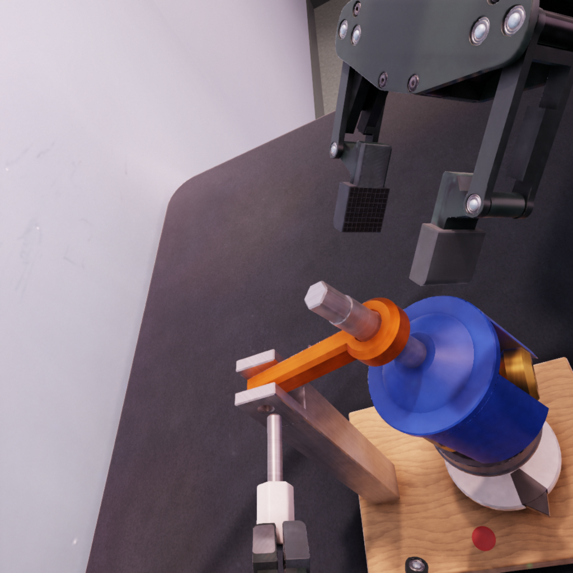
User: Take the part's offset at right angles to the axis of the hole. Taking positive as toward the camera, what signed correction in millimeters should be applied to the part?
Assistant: -4 mm
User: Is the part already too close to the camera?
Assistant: Yes
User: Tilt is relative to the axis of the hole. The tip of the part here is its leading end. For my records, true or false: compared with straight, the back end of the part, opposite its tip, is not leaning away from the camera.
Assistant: False
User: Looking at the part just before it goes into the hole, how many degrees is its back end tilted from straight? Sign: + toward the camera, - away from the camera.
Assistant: -4.5°
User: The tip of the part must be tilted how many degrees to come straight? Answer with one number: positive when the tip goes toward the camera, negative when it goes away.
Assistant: -4.5°
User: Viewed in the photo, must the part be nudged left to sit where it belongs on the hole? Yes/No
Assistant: Yes
